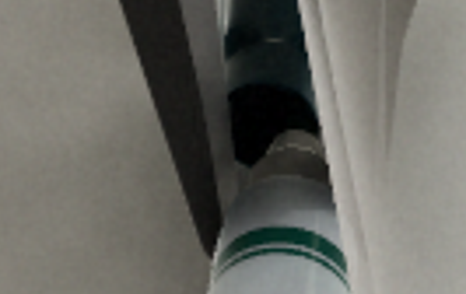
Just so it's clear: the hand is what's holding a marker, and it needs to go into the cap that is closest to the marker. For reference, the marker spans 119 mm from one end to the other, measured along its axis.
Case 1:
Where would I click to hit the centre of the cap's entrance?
(266, 128)
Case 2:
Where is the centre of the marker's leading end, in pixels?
(299, 125)
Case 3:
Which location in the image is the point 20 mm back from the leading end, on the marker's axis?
(291, 208)
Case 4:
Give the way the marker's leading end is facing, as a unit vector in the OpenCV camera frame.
[0.03, -0.65, 0.76]
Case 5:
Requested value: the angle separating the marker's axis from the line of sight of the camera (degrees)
30 degrees
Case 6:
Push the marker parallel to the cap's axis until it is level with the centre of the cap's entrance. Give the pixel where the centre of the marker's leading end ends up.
(300, 116)
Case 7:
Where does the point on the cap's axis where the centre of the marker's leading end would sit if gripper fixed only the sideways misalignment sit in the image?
(265, 137)
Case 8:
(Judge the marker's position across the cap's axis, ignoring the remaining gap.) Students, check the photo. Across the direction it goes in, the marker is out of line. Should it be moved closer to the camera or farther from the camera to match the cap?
Farther
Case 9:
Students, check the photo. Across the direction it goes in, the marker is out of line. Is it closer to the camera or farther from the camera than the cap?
Closer
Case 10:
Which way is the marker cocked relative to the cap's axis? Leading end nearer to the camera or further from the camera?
Further
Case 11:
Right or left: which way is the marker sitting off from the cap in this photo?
right
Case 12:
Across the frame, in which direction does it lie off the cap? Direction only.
right
